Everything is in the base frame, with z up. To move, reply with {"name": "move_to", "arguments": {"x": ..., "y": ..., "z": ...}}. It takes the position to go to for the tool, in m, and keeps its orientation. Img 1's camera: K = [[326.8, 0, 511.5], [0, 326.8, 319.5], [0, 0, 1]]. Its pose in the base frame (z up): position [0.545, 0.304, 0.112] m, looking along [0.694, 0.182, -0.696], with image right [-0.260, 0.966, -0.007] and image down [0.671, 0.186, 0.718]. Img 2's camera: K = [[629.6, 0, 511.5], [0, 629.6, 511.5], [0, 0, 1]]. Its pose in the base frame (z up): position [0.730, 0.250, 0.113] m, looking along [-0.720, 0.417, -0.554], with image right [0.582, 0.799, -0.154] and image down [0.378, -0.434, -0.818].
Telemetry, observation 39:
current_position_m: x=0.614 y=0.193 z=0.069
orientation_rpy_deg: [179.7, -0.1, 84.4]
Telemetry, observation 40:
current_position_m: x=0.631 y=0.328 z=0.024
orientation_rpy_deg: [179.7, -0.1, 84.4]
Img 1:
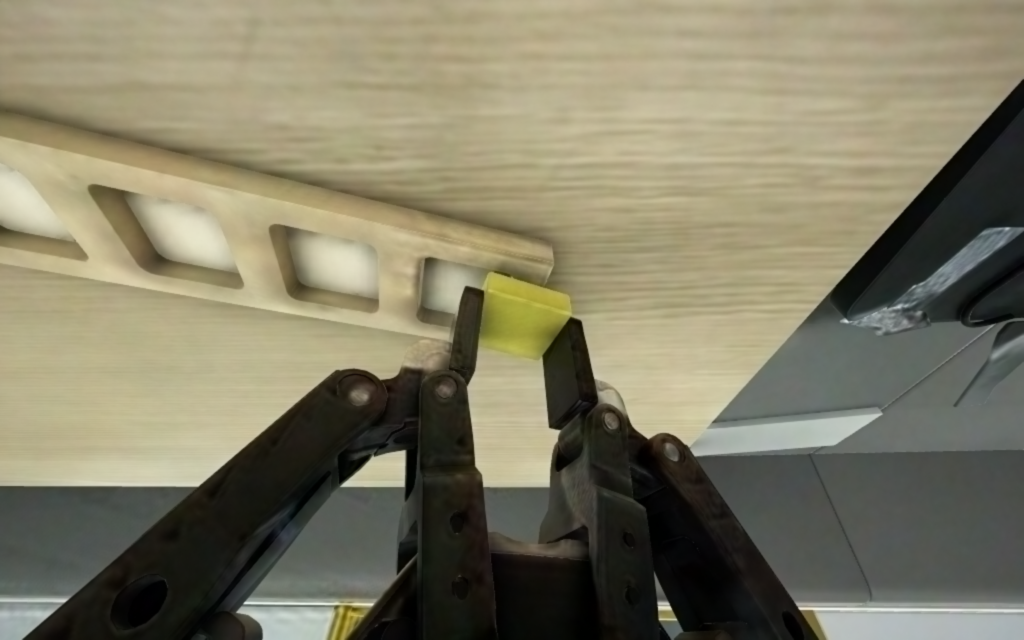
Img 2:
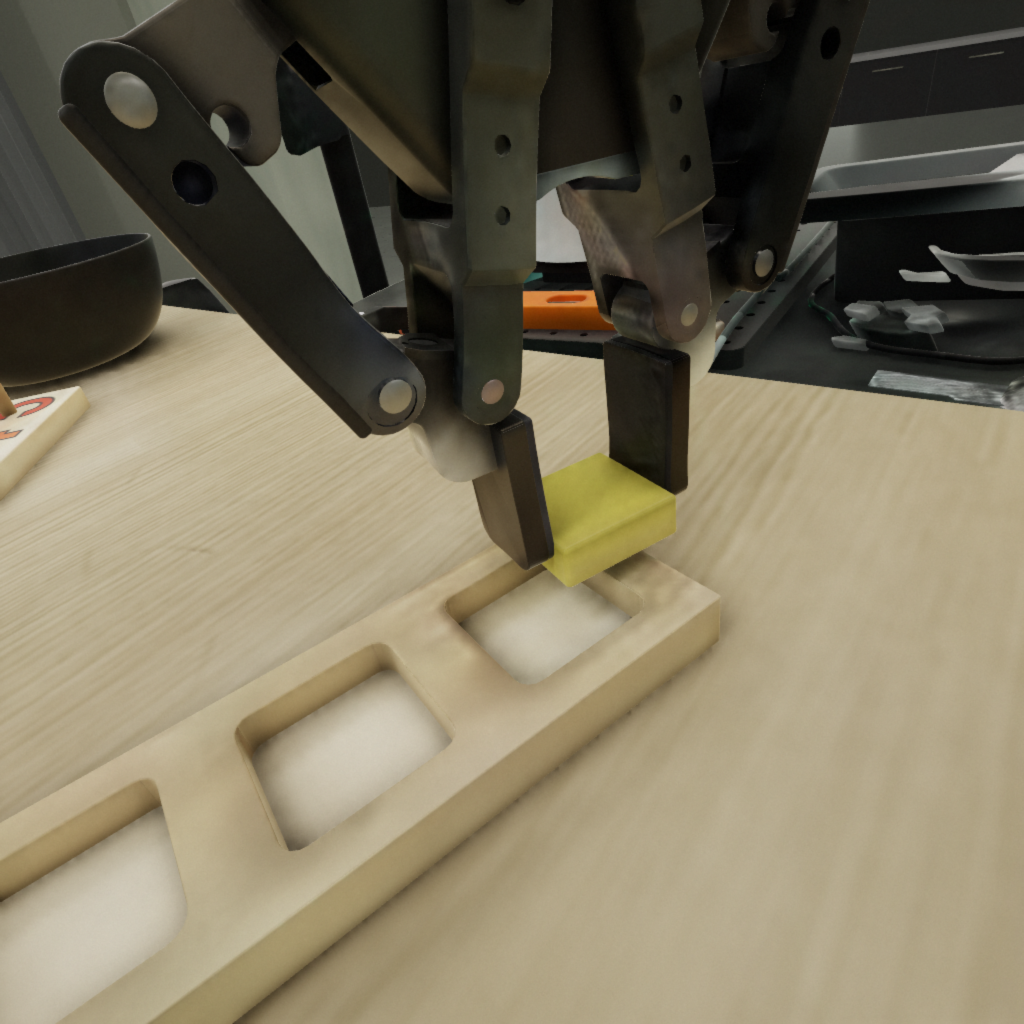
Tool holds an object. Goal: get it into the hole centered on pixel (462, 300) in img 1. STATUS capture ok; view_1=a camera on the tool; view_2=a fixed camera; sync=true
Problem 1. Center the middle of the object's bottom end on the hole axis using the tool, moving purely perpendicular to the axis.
{"name": "move_to", "arguments": {"x": 0.637, "y": 0.307, "z": 0.024}}
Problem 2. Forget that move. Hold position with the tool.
{"name": "move_to", "arguments": {"x": 0.631, "y": 0.328, "z": 0.024}}
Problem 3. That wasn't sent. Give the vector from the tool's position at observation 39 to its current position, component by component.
x=0.017 y=0.135 z=-0.045
